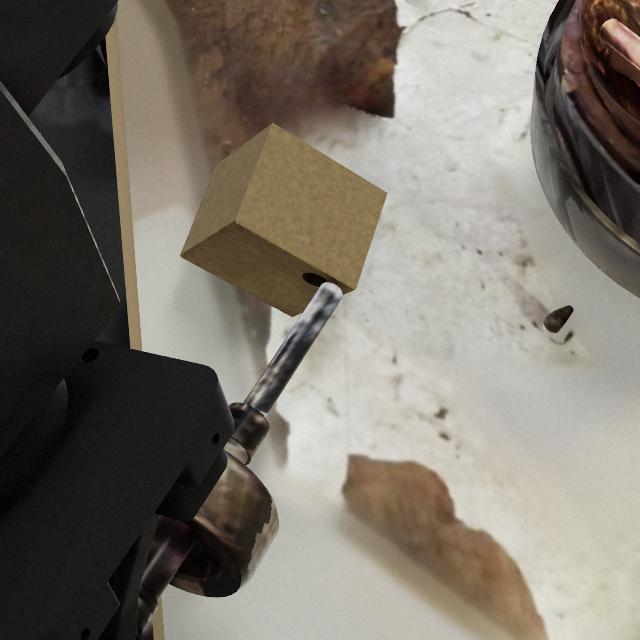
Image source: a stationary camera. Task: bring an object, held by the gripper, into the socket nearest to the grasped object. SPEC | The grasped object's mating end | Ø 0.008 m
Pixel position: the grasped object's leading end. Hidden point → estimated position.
[332, 289]
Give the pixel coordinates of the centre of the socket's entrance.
[315, 279]
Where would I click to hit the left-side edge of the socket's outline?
[302, 275]
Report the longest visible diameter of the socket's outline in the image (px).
27 px
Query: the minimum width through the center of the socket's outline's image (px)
11 px
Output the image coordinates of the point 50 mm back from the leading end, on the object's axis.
[260, 401]
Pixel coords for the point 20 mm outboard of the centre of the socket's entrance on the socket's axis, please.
[296, 334]
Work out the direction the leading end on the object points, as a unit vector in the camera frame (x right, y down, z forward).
[0.43, -0.67, 0.60]
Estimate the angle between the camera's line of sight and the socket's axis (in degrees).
65°
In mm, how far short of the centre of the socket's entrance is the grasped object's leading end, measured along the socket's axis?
2.1 mm
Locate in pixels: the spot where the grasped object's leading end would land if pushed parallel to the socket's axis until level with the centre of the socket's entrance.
[334, 284]
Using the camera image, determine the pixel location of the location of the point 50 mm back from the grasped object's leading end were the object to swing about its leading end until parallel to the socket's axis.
[284, 432]
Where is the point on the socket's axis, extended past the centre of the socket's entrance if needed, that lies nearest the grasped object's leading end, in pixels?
[313, 285]
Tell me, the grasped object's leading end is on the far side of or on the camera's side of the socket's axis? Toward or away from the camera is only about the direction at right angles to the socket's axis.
Camera's side
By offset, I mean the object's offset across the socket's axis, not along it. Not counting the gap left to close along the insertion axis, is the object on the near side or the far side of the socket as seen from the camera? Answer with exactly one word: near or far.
near
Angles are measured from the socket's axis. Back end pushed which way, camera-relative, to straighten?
Away from the camera.
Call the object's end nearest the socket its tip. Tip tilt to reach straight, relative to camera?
15° toward the camera.
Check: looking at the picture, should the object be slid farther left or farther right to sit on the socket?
Farther left
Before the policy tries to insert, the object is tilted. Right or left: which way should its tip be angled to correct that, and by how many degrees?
Left, 11 degrees
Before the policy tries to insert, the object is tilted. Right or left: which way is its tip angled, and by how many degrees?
Right, 11 degrees
